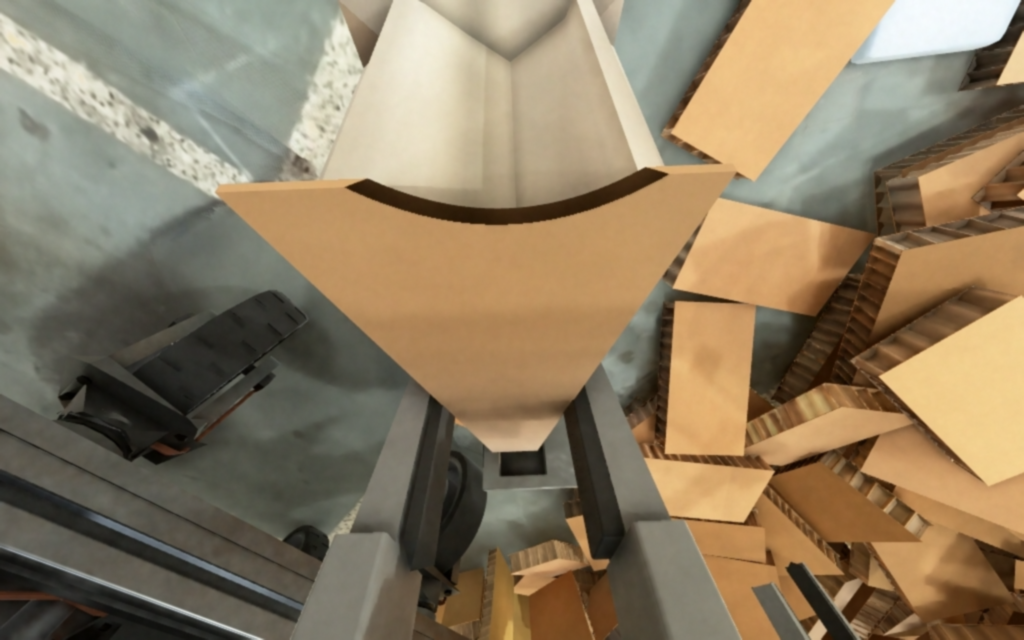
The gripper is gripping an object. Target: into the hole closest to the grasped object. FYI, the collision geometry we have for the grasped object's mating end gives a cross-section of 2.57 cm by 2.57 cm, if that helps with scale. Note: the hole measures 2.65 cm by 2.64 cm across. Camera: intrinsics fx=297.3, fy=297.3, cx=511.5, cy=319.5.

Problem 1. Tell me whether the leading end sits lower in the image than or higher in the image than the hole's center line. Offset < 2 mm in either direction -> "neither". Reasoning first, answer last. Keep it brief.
Leading end at [514, 427], hole at [521, 449]
Gap along the axis ≈ 1.4 mm
Pushed straight in, it lands at [514, 428]
Its miss has a component of 21.4 px up in the image
Scale that way ≈ 1.81 px/mm
Offset = 21.4 / 1.81 = 11.8 mm
Answer: Higher

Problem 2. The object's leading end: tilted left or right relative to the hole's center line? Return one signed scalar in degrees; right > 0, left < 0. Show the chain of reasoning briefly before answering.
Leading end at [514, 427]
50 mm back along its center line: [512, 411]
If it were straight, that would be at [512, 402]
The difference has a component of 0.4 px right
At about 2.24 px/mm, that's 0.4 / 2.24 = 0.2 mm
Its rear end leans asin(0.2 / 50) = 0° that way
Answer: 0

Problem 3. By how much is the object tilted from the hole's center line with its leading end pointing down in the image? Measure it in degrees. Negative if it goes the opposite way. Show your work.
Leading end at [514, 427]
50 mm back along its center line: [512, 411]
If it were straight, that would be at [512, 402]
The difference has a component of 8.5 px down in the image
At about 2.24 px/mm, that's 8.5 / 2.24 = 3.8 mm
Its rear end leans asin(3.8 / 50) = 4° that way, so its leading end points up in the image
Answer: -4

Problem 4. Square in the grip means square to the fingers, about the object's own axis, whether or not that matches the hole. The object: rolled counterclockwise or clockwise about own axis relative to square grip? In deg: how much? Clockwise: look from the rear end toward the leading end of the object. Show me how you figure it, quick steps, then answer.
Across its leading end, its midline runs from [492, 428] to [535, 426]
Square in the fingers, that would run from [492, 428] to [535, 426]
So it's rolled about 0°
Answer: 0°
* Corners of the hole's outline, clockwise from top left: [498, 426], [542, 424], [547, 474], [499, 476]
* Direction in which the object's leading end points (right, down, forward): [0.02, 0.47, 0.88]
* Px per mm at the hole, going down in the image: 1.9
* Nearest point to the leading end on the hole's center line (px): [521, 449]
